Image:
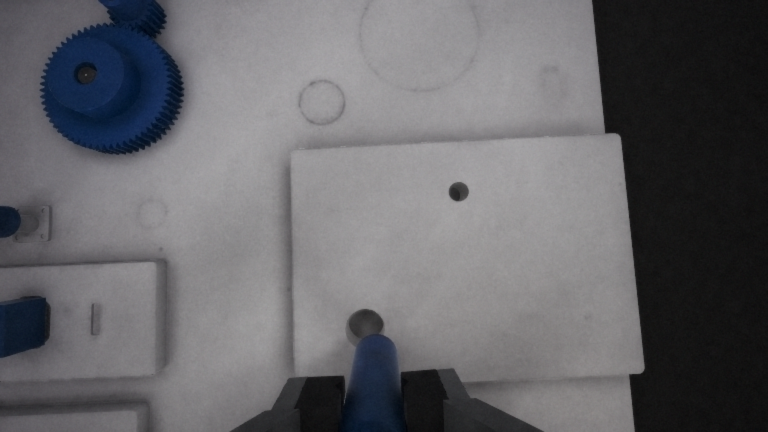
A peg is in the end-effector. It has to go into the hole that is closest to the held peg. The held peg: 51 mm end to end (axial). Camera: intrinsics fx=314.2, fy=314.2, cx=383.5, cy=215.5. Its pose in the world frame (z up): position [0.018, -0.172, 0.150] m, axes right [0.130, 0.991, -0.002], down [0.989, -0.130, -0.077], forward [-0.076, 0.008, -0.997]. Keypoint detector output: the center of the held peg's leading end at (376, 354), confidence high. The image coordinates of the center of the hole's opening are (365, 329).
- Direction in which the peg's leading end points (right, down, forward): [-0.01, 0.01, 1.00]
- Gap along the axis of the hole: 18.8 mm
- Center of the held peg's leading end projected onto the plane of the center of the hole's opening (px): (377, 339)
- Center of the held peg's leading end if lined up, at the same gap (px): (361, 343)

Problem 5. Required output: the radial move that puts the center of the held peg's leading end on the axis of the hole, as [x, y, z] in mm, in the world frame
[-4.8, -4.7, 0.0]

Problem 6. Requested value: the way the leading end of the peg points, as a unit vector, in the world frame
[-0.07, 0.00, -1.00]

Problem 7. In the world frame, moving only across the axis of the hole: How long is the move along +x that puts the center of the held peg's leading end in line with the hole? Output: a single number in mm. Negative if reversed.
-4.8

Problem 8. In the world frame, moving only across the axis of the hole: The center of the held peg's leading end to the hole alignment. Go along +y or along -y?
-y

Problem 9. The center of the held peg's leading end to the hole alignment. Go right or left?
Left

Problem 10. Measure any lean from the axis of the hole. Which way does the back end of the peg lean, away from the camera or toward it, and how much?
Away from the camera, 4 degrees.

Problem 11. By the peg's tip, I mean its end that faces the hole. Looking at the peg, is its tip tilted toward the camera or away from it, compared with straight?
toward

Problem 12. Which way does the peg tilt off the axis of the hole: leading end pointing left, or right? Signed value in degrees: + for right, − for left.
-1

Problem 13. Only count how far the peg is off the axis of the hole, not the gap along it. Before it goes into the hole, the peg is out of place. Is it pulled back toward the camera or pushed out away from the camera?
Pushed out

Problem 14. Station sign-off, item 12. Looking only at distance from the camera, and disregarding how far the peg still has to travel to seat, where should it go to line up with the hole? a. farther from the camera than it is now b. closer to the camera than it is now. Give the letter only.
b
